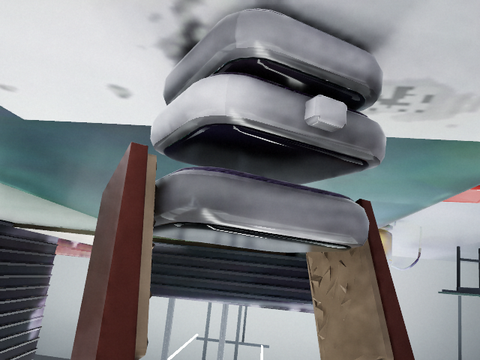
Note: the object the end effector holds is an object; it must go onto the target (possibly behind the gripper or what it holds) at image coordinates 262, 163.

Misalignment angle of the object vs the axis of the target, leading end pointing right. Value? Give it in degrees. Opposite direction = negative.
0
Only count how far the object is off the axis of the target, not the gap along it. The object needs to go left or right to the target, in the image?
Right
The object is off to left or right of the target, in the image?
Left
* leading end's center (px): (248, 185)
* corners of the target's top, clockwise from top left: (153, 157), (214, 121), (384, 169), (292, 188)
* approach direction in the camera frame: [0.10, -0.97, 0.21]
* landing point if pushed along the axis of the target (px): (250, 163)
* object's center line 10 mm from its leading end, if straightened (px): (244, 225)
